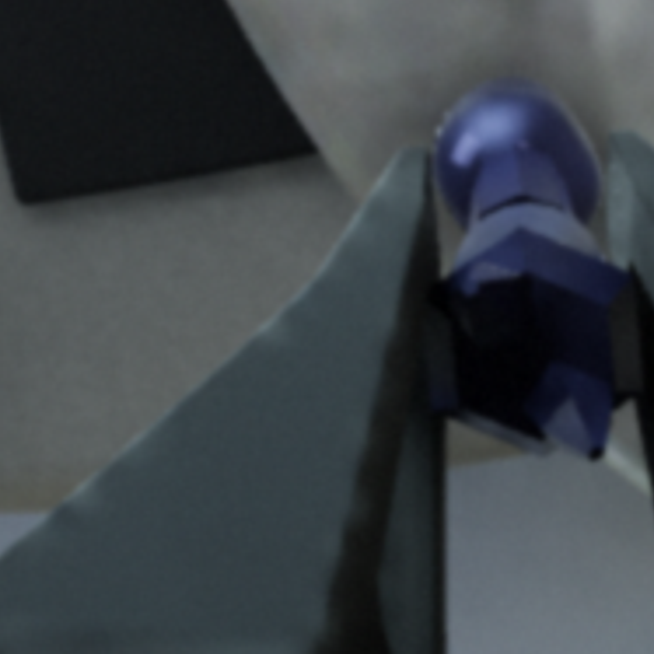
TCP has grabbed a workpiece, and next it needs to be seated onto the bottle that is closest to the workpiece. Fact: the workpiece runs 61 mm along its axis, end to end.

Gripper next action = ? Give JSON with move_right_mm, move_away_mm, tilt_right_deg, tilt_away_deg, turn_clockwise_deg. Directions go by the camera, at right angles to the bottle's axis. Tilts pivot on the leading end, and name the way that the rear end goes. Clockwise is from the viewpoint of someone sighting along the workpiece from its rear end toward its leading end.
{"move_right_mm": -0.4, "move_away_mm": -3.3, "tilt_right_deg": 0, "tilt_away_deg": 10, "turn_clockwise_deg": 0}
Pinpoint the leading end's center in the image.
[528, 275]
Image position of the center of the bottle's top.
[524, 248]
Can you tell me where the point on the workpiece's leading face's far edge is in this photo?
[532, 346]
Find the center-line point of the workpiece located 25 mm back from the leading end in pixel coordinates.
[530, 303]
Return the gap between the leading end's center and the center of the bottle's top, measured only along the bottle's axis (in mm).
2.2
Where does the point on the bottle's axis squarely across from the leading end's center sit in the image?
[524, 253]
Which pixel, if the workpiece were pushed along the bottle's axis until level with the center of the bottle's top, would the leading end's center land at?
[528, 270]
